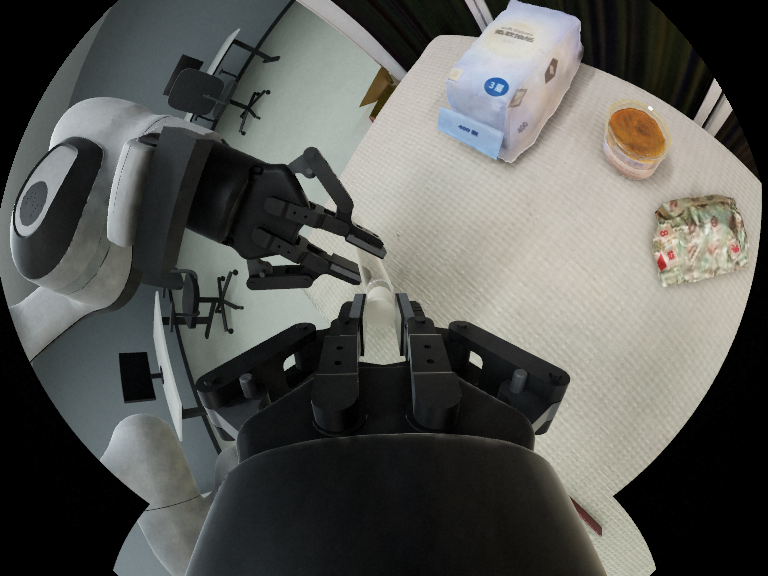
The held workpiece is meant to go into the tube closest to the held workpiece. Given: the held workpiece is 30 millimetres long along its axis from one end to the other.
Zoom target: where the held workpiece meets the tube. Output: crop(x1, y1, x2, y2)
crop(350, 260, 450, 360)
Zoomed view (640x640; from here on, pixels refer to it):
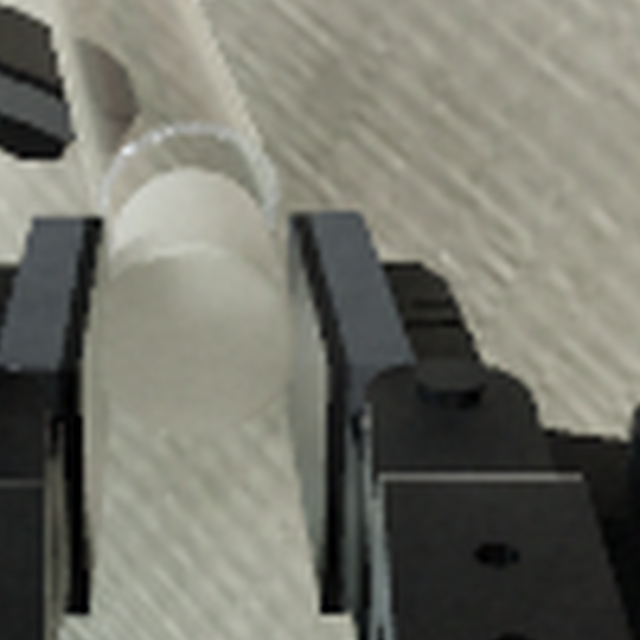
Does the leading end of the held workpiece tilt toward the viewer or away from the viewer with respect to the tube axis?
away
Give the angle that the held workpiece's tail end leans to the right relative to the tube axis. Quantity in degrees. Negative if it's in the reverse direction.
-5
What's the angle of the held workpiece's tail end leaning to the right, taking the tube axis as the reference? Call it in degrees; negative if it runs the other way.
-5
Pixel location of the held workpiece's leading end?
(191, 238)
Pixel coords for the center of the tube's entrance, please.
(188, 207)
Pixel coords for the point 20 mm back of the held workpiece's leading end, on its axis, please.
(193, 306)
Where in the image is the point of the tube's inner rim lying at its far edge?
(210, 272)
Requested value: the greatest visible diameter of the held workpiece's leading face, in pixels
152
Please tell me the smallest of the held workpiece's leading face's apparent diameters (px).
142
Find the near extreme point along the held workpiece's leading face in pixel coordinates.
(169, 168)
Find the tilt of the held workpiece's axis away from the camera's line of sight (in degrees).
19
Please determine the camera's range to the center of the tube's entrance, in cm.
18.9 cm
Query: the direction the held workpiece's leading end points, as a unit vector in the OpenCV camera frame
[-0.03, -0.30, 0.95]
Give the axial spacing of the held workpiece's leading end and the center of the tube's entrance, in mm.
3.9
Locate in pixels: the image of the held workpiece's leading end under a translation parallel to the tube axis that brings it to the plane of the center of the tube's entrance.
(185, 220)
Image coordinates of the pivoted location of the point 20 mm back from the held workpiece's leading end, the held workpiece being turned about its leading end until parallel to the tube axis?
(224, 340)
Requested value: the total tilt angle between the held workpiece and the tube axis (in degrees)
14
